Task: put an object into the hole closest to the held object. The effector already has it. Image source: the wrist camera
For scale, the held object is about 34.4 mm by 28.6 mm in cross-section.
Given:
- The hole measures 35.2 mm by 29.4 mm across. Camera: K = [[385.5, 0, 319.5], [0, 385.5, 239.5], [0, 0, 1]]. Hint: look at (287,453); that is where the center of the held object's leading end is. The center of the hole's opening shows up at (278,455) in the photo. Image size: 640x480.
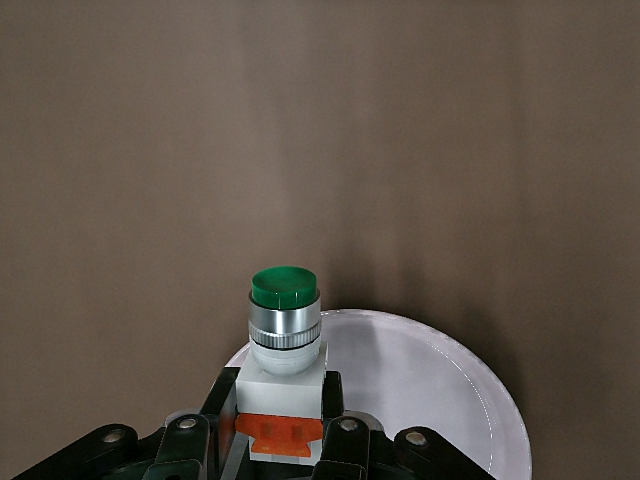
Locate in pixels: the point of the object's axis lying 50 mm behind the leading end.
(285,354)

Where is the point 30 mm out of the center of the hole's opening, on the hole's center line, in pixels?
(266,397)

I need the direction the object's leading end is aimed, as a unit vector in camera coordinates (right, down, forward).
[-0.01, 0.94, 0.33]

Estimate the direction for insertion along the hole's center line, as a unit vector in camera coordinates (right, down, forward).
[0.16, 0.97, 0.17]

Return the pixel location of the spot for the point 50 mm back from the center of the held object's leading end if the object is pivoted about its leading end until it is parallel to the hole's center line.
(266,344)

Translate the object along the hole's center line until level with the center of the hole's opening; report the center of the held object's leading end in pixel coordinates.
(291,475)

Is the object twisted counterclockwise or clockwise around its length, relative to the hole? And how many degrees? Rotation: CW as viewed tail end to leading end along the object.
Clockwise, 3 deg

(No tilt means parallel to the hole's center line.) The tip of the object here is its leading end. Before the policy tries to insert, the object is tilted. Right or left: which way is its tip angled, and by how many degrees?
Left, 7 degrees

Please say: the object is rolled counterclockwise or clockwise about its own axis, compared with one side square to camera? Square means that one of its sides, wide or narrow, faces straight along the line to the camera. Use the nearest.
Clockwise

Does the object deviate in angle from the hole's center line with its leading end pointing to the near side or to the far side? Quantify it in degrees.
Far side, 11 deg

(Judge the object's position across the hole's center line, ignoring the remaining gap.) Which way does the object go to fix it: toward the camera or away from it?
Away from the camera, 14.7 mm.

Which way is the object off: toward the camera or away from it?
Toward the camera, 14.7 mm.

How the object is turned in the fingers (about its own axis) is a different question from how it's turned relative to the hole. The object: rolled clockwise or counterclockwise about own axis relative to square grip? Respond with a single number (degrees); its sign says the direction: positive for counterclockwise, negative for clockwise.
-6

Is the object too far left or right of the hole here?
right
